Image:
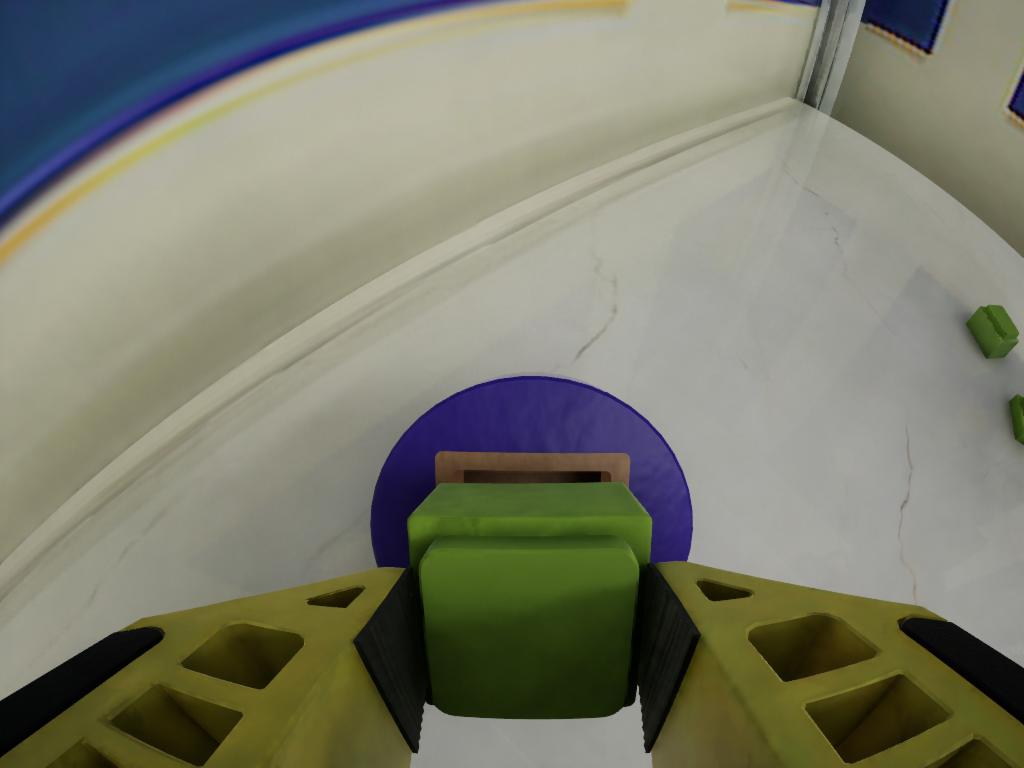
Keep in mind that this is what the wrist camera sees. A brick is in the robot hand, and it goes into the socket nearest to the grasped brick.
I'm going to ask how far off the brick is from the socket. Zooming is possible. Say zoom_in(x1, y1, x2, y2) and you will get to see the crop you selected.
zoom_in(350, 340, 710, 700)
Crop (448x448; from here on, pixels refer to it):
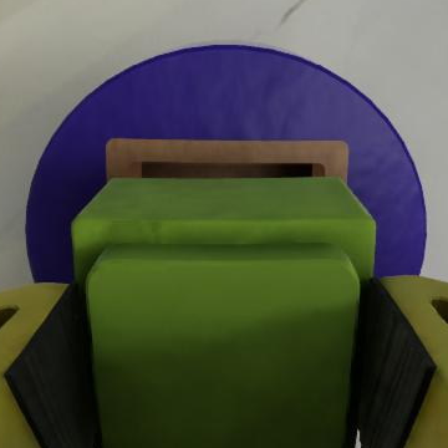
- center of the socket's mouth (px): [225, 254]
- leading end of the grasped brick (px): [225, 287]
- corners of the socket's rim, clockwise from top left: [128, 161], [325, 163], [313, 333], [134, 330]
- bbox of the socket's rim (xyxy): [128, 161, 325, 333]
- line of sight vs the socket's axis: 24 degrees

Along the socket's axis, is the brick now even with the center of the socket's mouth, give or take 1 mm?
no
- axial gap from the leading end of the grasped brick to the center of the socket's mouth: 20.8 mm
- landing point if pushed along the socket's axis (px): [226, 233]

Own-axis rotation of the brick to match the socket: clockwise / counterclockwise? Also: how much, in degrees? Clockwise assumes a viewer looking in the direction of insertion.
clockwise, 1 degree

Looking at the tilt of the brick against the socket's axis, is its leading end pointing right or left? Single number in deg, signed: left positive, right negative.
-1

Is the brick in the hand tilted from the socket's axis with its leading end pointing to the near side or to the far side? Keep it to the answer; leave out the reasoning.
far side

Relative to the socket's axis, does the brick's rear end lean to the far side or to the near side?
near side

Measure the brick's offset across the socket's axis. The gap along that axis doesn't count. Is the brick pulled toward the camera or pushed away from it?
pulled

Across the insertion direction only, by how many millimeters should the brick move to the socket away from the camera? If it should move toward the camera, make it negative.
+4.0 mm
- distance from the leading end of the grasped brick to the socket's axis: 4.0 mm
